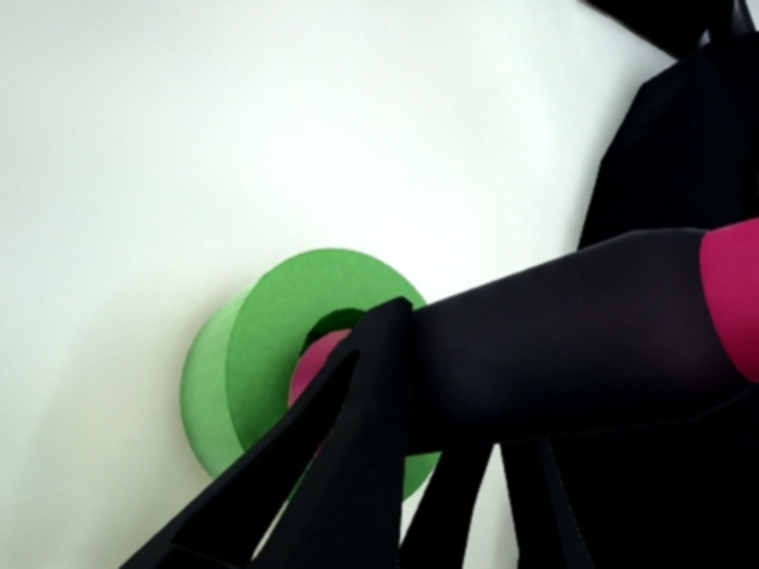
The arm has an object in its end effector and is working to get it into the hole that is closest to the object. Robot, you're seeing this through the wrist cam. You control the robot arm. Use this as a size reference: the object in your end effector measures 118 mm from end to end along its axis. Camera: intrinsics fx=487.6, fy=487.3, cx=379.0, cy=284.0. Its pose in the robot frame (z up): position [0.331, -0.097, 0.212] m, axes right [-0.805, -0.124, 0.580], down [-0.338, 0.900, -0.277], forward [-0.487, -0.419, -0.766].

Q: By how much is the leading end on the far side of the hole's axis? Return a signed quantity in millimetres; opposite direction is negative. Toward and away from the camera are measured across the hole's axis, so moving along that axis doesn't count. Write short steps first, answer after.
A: Leading end at (347,399), hole at (357,373)
Gap along the axis ≈ 3.6 mm
Pushed straight in, it lands at (341,400)
Its miss has a component of 21.4 px to the near side
Scale that way ≈ 2.7 px/mm
Offset = 21.4 / 2.7 = 7.9 mm
Final answer: -7.9
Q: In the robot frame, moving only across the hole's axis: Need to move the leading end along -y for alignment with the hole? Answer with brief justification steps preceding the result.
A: Move toward the bottom of the picture ≈ -7.1 mm, along [-0.40, 0.92, 0.00]
Move to the far side ≈ 7.9 mm, along [-0.92, -0.40, 0.00]
y: -7.1 × 0.92 + 7.9 × -0.4 = -9.7 mm
Final answer: Yes
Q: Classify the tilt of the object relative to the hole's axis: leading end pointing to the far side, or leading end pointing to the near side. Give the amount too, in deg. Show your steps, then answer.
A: If it were straight, the object would be seen about 32° from end-on
It's seen about 32° from end-on
Its rear end leans 32 - 32 = 0°
Final answer: 0°
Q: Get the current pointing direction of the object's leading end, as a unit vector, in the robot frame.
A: [0.00, 0.00, -1.00]
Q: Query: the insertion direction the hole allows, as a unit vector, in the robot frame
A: [0.00, 0.00, -1.00]
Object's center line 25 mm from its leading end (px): (398,390)
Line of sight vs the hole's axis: 34°
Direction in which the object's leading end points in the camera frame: [-0.58, 0.27, 0.77]
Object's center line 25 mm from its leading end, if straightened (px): (398,390)
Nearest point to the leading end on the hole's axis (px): (363,371)
